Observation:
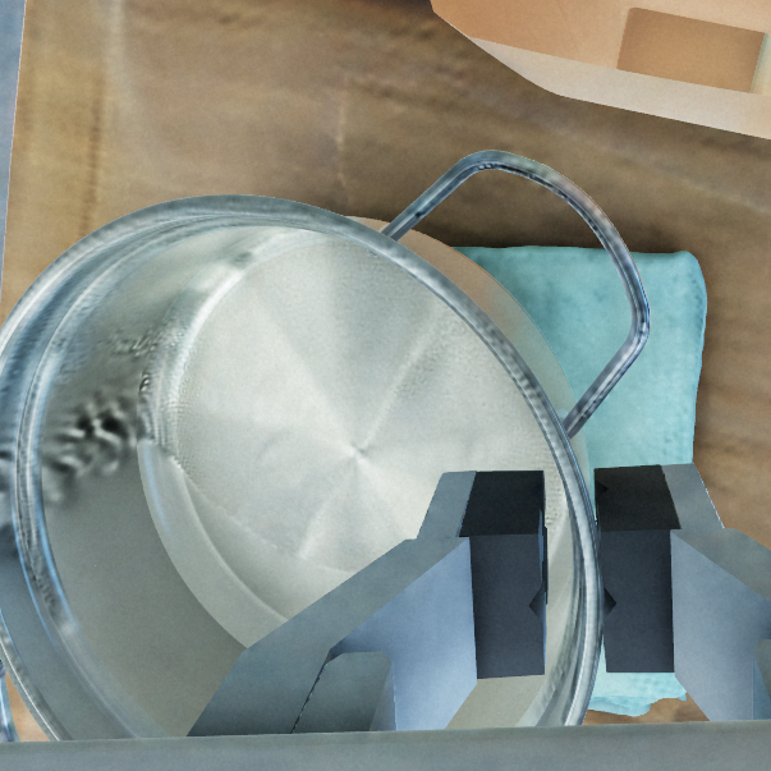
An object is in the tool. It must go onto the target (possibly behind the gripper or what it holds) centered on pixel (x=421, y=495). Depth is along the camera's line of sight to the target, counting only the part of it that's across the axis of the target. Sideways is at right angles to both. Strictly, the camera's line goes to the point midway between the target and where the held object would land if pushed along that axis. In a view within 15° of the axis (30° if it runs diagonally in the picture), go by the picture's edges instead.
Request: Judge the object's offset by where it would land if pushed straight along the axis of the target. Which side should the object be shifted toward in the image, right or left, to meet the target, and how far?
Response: Right, 15 mm
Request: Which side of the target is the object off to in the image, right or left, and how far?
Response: Left, 15 mm
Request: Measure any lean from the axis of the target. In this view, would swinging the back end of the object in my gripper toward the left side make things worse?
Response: Yes
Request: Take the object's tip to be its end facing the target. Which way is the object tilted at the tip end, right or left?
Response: Right
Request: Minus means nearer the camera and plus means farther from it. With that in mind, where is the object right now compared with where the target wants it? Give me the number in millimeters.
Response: -9 mm
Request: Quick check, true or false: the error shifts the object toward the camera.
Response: True
